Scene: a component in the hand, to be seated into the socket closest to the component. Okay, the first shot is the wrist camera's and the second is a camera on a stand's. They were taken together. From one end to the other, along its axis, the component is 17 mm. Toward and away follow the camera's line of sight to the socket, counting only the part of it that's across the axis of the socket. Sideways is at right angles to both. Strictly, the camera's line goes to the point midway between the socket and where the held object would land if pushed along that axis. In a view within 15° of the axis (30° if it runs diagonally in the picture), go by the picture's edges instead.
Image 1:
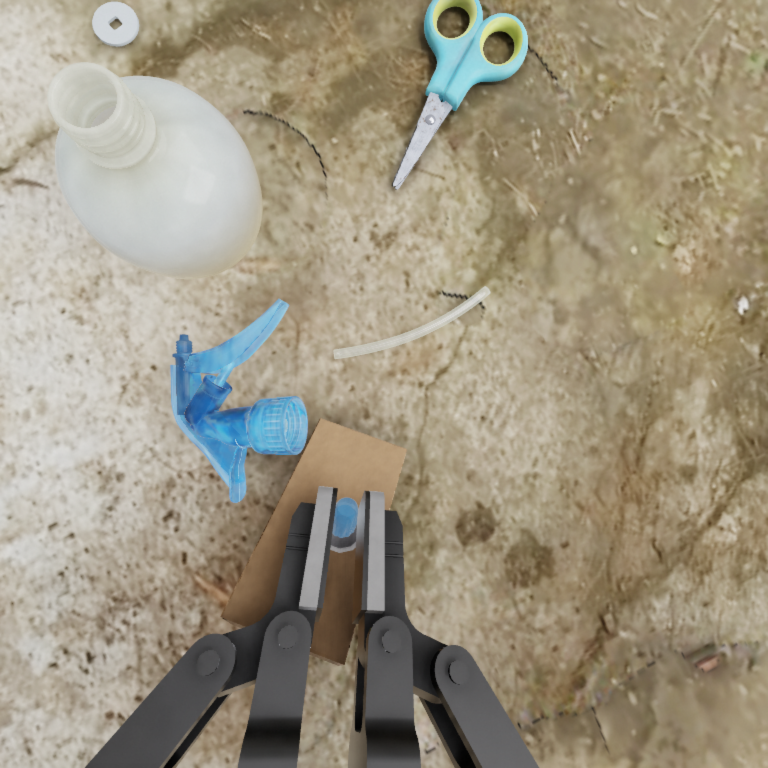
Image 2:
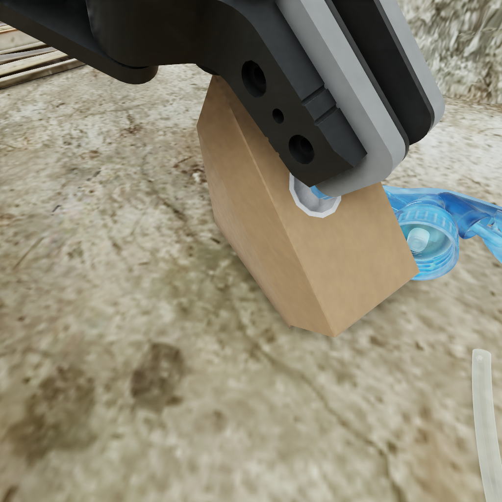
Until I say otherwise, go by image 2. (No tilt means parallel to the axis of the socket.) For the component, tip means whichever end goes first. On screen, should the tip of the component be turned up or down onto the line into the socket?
down
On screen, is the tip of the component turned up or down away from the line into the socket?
up
